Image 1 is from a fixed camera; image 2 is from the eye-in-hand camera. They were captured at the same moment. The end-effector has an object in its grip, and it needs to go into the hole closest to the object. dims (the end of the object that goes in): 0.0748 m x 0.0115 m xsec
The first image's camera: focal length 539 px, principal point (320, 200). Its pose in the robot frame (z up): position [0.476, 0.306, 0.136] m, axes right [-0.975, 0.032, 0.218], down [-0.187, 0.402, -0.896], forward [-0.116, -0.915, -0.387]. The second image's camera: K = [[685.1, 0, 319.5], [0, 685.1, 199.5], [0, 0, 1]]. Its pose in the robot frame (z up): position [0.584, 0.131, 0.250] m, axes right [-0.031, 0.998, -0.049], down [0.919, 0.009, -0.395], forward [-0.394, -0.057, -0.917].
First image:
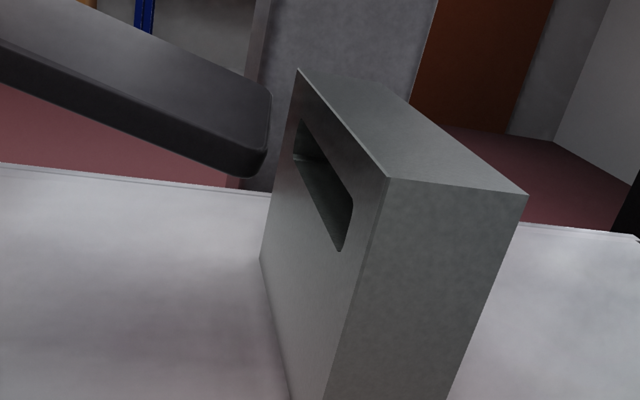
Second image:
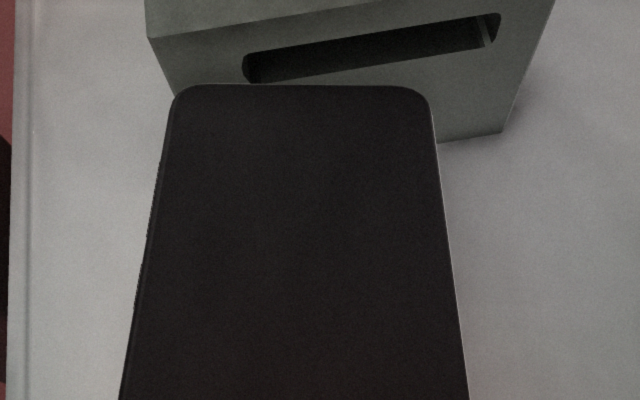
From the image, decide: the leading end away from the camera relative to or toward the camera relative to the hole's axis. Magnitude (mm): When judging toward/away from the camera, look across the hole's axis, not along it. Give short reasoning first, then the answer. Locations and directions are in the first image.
The first image: leading end at (267, 131), hole at (316, 174)
The second image: leading end at (300, 94), hole at (370, 50)
Let g be the gap along the axis, d the offset away from the first image's camera, and s the offset downward in the first image
s ≈ -12.6 mm
In the first image it looks 19.9 mm out along the axis: 0.96 g + 0.28 d + 0.01 s = 19.9
In the second image it looks -22.8 mm across the axis (right is positive): -0.98 d + 0.18 s = -22.8
Solving: g = 14.7 mm, d = 21.0 mm
So: away, 21.0 mm
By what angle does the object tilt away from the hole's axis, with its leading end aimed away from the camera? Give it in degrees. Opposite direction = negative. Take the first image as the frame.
-3
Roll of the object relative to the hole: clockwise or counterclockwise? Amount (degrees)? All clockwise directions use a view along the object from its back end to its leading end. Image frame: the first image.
clockwise, 5°
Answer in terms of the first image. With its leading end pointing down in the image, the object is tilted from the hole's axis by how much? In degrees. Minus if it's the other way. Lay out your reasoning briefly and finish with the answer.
Leading end at (267, 131)
50 mm back along its center line: (134, 74)
If it were straight, that would be at (124, 110)
The difference has a component of 38.0 px up in the image
At about 2.93 px/mm, that's 38.0 / 2.93 = 13.0 mm
Its back end leans asin(13.0 / 50) = 15° that way, so its leading end points down in the image
So: 15
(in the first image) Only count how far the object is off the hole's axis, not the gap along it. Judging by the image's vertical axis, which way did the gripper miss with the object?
Up
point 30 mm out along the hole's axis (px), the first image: (228, 163)
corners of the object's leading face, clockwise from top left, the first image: (275, 93), (270, 154), (257, 181), (265, 115)
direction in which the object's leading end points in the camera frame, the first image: [0.90, 0.37, 0.24]
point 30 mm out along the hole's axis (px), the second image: (390, 134)
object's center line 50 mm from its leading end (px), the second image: (298, 236)
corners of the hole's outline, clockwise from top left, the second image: (237, 55), (503, 11), (493, 45), (246, 86)
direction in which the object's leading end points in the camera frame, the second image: [-0.01, -0.80, 0.59]
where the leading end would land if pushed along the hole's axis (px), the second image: (293, 53)
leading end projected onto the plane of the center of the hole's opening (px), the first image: (306, 137)
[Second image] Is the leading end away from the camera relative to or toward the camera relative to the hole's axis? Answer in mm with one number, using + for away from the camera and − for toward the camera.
-7.2
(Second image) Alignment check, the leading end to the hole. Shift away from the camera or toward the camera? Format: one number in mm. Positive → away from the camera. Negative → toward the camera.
7.2
